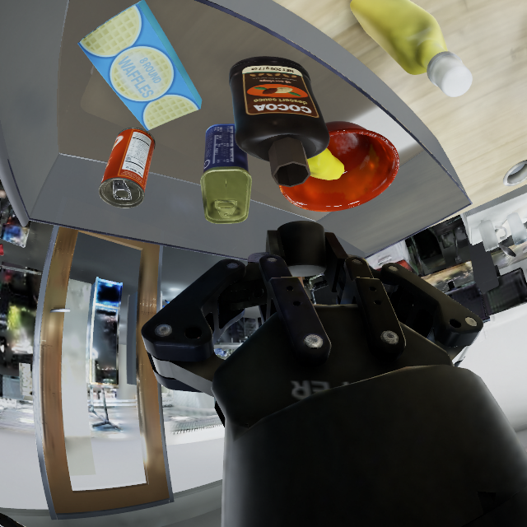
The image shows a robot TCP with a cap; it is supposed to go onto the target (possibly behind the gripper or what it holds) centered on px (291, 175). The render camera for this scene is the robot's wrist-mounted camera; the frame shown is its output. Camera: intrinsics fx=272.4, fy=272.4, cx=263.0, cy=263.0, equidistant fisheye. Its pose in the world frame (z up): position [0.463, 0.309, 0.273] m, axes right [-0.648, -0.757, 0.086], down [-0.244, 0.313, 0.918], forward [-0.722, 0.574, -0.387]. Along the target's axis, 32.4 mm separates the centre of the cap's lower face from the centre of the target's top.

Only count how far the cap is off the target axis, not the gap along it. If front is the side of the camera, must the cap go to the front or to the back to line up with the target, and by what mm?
To the front, 16 mm.
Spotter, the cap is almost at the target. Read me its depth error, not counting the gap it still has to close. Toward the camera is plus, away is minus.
-16 mm
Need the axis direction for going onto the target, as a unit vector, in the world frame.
[0.00, 0.00, -1.00]
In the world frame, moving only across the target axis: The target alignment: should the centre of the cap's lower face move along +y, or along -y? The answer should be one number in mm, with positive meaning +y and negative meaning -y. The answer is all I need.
-8
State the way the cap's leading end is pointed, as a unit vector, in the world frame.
[0.02, -0.14, -0.99]
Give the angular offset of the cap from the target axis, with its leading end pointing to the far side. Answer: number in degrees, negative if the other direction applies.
-5
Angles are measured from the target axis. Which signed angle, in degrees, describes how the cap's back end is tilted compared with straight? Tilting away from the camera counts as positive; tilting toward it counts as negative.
+5°
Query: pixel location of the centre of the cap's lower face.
(300,230)
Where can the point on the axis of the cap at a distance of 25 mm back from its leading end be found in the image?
(301,269)
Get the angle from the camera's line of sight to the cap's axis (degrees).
67 degrees
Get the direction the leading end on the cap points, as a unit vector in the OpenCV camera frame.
[0.01, -0.96, 0.28]
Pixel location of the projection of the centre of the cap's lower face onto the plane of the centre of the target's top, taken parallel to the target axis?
(293,190)
